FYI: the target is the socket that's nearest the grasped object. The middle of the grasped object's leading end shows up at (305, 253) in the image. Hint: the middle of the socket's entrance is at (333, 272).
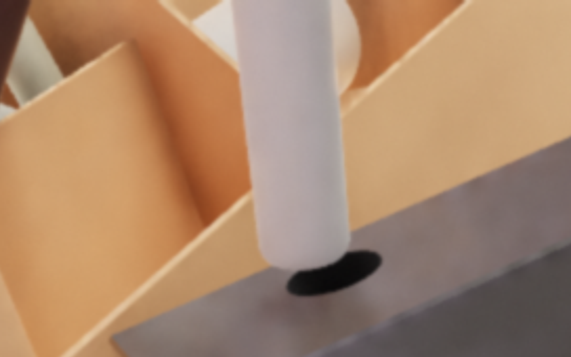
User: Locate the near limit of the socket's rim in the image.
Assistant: (339, 290)
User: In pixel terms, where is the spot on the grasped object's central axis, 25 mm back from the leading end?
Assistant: (284, 31)
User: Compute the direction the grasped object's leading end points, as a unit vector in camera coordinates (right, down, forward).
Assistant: [0.08, 0.83, 0.56]
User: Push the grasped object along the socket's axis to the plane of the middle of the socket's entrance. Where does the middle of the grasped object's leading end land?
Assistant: (316, 287)
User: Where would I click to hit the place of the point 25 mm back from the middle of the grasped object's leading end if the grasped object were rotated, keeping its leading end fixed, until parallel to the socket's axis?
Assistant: (232, 33)
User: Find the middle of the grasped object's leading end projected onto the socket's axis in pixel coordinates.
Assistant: (323, 239)
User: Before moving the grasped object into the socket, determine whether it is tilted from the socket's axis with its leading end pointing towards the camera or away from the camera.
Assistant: Away
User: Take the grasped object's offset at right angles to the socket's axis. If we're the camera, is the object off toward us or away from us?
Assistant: toward us
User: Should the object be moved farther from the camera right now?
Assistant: Yes
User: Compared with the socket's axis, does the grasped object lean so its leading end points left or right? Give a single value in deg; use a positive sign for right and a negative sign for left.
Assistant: -11.5
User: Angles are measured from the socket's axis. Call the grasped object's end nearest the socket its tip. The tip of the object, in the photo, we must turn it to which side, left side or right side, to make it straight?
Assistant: right
